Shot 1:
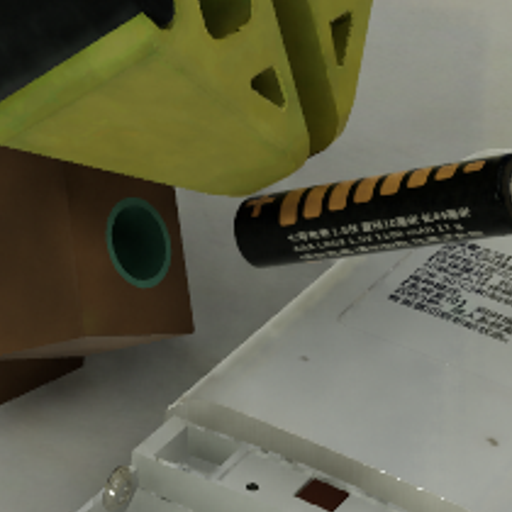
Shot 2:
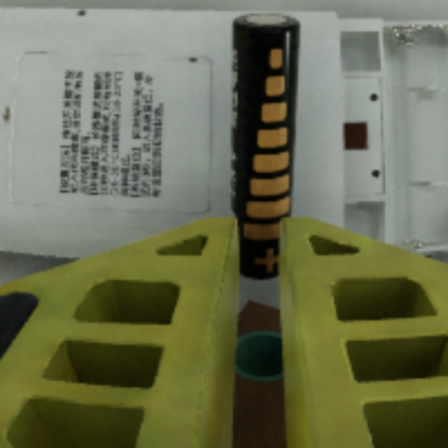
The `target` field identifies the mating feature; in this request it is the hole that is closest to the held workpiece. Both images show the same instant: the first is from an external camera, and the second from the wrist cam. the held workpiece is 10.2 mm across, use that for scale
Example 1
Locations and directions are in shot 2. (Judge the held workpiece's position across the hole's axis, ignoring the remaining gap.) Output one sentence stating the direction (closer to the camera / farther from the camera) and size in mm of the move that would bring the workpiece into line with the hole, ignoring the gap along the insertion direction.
Move it 2.9 mm closer to the camera.

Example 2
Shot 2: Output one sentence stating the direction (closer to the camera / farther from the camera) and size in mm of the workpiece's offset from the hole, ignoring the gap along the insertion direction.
The workpiece is 2.9 mm farther from the camera.

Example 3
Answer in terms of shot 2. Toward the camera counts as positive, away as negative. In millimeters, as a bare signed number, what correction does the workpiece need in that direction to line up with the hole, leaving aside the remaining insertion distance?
2.9

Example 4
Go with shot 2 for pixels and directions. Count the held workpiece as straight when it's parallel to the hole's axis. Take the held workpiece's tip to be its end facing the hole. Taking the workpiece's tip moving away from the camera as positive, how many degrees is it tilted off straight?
-4°

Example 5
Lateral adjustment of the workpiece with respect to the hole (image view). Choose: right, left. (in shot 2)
Right

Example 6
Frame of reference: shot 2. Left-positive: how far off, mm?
0.8 mm
